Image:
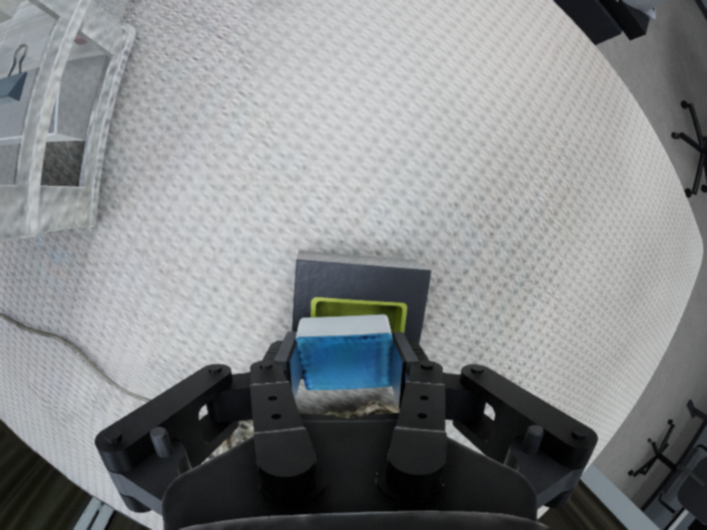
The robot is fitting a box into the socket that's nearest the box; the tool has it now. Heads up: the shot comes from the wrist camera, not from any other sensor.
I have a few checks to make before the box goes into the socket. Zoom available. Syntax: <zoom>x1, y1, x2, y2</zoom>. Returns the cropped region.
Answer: <zoom>250, 230, 440, 420</zoom>
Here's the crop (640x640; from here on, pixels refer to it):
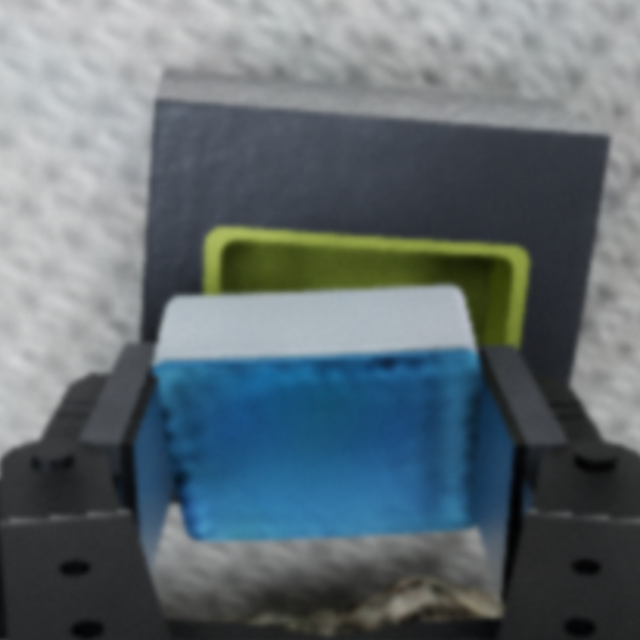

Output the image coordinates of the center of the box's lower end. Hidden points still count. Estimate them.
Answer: (322, 377)

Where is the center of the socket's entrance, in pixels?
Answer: (363, 352)

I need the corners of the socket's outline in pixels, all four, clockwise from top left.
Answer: (223, 238), (521, 256), (490, 450), (208, 442)

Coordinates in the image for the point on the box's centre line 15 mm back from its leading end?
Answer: (323, 436)

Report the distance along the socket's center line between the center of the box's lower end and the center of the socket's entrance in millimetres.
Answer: 7.4 mm

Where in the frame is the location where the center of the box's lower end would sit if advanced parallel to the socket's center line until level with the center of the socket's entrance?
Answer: (317, 358)

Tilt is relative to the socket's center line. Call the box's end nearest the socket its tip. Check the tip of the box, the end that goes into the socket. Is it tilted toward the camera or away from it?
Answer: Toward the camera

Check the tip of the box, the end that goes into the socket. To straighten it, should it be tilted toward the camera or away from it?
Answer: Away from it

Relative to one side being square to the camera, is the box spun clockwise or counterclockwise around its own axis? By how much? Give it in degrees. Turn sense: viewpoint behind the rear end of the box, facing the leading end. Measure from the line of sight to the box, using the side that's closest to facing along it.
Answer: Counterclockwise, 2 degrees

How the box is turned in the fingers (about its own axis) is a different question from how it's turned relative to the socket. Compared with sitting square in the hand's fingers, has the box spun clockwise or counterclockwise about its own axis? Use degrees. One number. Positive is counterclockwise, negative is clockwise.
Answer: 4

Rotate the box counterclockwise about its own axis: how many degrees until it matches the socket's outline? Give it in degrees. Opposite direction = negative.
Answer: -9

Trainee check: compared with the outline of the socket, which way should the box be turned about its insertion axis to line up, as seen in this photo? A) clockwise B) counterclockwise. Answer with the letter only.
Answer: A

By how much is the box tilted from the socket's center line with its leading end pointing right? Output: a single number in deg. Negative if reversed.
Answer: 8

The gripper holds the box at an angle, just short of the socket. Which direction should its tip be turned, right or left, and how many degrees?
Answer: Left, 8 degrees
